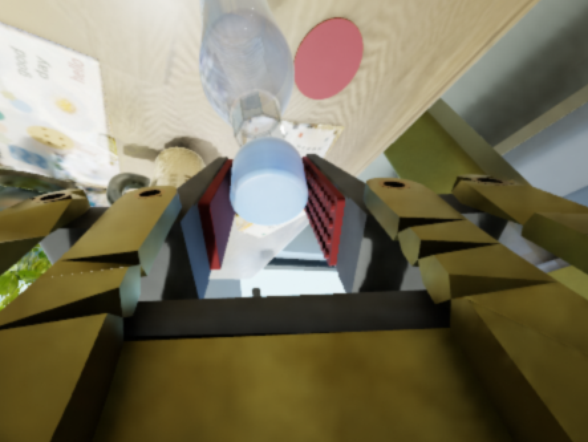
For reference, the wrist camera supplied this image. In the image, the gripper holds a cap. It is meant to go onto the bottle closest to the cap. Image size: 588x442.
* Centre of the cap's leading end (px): (267, 168)
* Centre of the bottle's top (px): (260, 137)
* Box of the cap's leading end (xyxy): [232, 135, 302, 194]
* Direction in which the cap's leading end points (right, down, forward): [-0.04, -0.77, 0.63]
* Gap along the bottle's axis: 22.6 mm
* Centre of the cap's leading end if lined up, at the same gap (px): (266, 168)
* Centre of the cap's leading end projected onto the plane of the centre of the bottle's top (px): (261, 137)
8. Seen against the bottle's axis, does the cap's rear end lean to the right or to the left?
Left
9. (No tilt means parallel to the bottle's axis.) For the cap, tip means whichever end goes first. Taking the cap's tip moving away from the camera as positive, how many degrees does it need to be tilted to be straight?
-8.5°
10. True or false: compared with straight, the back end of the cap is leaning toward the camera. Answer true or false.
true
